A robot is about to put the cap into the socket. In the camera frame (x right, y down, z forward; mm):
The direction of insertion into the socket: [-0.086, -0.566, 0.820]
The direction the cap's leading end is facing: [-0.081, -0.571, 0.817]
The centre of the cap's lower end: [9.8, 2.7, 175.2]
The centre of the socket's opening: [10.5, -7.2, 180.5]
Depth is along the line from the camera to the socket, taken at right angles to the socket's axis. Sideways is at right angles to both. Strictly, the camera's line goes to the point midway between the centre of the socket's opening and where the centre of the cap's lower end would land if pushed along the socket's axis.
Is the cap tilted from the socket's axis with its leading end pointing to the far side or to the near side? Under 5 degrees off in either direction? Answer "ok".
ok
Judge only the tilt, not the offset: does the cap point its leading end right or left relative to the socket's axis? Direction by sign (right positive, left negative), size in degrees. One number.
0
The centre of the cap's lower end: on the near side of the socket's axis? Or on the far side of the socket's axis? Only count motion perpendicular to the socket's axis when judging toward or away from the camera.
Far side
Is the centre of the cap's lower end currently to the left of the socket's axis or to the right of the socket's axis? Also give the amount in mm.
Left, 2.7 mm
